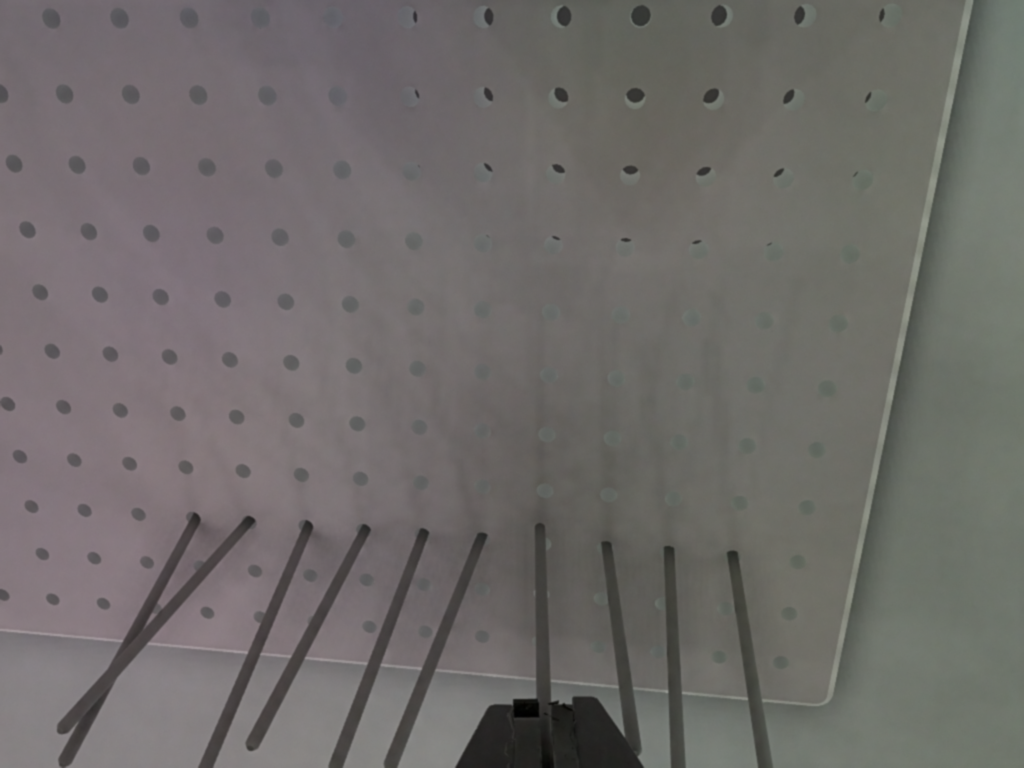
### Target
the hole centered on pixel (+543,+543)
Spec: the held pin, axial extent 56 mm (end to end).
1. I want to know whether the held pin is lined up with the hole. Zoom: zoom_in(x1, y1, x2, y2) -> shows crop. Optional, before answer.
zoom_in(410, 440, 630, 660)
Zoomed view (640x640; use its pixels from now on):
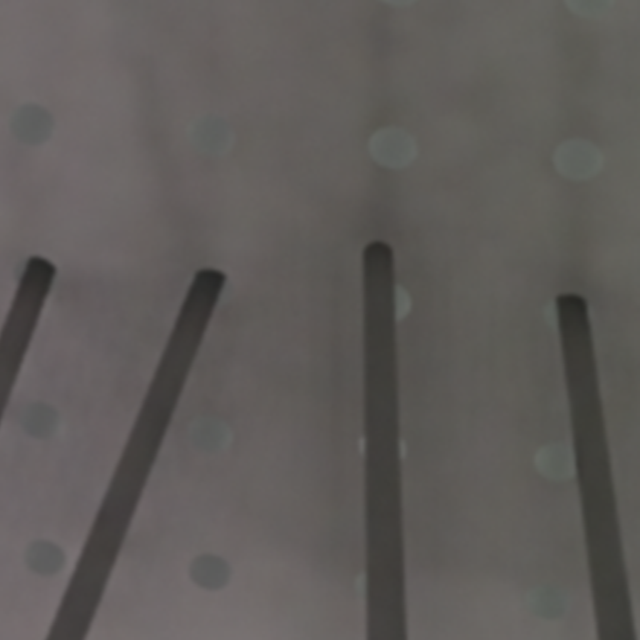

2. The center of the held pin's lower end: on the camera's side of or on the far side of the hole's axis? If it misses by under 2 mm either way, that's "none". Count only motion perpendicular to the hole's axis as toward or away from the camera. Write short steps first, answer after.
Leading end at (377, 250), hole at (387, 301)
Gap along the axis ≈ 0.8 mm
Pushed straight in, it lands at (379, 242)
Its miss has a component of 56.5 px towards the camera
Scale that way ≈ 15.46 px/mm
Offset = 56.5 / 15.46 = 3.7 mm
So: Camera's side

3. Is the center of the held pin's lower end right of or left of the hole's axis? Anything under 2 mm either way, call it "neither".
neither

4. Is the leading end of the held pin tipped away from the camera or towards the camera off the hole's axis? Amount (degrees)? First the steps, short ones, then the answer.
If it were straight, the held pin would be seen about 33° from end-on
It's seen about 28° from end-on
Its rear end leans 33 - 28 = 5° towards the camera, so its leading end points away from the camera
So: 5 degrees away
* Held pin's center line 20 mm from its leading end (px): (382, 449)
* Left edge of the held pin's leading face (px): (362, 247)
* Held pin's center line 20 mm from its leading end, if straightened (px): (332, 476)
